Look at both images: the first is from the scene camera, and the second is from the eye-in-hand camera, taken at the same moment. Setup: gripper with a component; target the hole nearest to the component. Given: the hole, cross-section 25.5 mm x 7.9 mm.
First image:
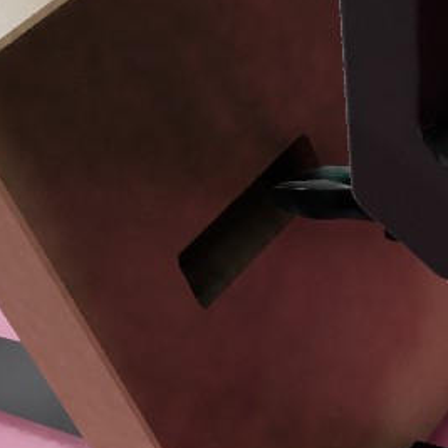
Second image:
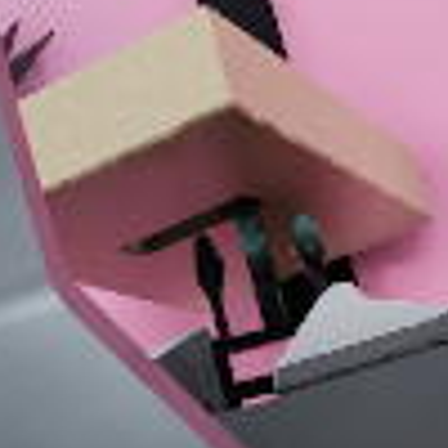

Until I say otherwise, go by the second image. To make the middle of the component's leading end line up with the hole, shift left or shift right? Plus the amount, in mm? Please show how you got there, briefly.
Leading end at [246, 210], hole at [190, 227]
Gap along the axis ≈ 0.7 mm
Pushed straight in, it lands at [245, 207]
Its miss has a component of 57.7 px right
Scale that way ≈ 6.05 px/mm
Offset = 57.7 / 6.05 = 9.5 mm
=> Left, 9.5 mm
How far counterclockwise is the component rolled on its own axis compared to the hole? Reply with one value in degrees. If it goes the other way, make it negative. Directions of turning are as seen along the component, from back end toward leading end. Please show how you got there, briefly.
Across its leading end, its midline runs from [234, 213] to [258, 207]
Matched to the hole, that would run from [235, 215] to [257, 206]
So it's rolled about 24° clockwise
=> -24
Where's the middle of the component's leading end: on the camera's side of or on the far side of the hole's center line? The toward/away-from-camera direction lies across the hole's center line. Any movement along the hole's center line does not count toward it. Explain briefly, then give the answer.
The second image: leading end at [246, 210], hole at [190, 227]
The first image: leading end at [311, 181], hole at [256, 218]
Let g be the gap along the axis, d the offset away from the second image's camera, and s the offset to the right in the second image
s ≈ 9.5 mm
In the second image it looks -0.4 mm out along the axis: 0.94 g + 0.34 d - 0.01 s = -0.4
In the first image it looks -5.2 mm across the axis (down is positive): 0.96 d - 0.27 s = -5.2
Solving: g = 0.7 mm, d = -2.7 mm
=> Camera's side
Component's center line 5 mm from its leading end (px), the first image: [342, 183]
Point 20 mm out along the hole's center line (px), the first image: [390, 231]
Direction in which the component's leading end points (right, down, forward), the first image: [-0.71, -0.13, 0.69]
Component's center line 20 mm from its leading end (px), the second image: [276, 325]
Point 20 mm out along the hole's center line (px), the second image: [220, 340]
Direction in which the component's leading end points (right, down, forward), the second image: [-0.26, -0.88, 0.39]
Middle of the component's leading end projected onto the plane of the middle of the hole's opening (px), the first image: [307, 180]
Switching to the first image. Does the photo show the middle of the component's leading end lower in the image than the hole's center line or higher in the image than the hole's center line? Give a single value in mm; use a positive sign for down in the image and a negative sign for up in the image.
-5.0
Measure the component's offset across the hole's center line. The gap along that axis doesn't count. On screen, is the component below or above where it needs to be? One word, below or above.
above
